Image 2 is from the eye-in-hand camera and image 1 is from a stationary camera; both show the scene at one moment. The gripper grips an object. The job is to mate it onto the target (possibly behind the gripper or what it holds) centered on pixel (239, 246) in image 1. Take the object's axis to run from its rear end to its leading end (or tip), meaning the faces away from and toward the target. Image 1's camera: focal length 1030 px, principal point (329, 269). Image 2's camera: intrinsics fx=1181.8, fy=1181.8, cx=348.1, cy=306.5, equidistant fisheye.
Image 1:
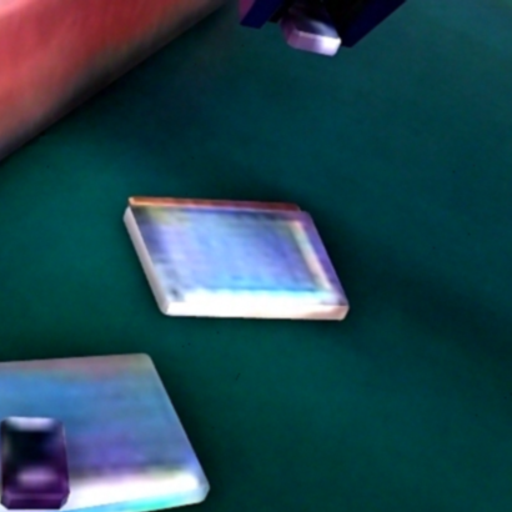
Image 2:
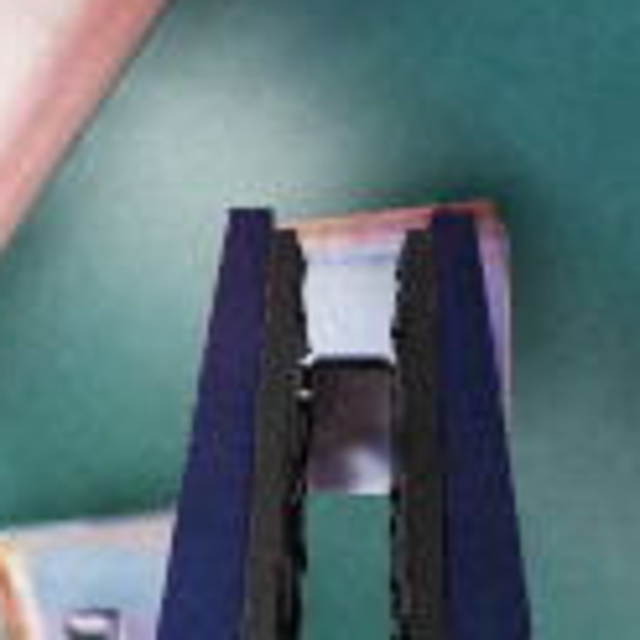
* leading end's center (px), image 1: (303, 29)
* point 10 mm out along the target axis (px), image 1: (256, 205)
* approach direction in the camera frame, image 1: [-0.35, 0.73, 0.59]
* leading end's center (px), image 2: (350, 420)
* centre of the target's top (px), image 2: (367, 329)
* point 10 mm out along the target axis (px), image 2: (368, 353)
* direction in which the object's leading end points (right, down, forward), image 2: [0.01, -0.29, 0.96]
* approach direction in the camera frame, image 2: [0.01, -0.28, 0.96]
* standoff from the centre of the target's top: 43.7 mm
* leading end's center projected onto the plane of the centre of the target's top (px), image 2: (353, 296)
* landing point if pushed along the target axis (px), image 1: (225, 229)
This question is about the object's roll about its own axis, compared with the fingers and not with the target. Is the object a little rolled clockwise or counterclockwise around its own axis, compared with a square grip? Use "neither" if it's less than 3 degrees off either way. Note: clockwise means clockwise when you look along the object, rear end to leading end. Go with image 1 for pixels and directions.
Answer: neither
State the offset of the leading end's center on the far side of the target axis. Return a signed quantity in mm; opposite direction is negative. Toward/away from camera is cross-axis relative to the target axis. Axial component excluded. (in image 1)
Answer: 3.3
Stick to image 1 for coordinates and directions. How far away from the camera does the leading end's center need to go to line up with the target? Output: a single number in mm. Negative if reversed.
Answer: -3.3
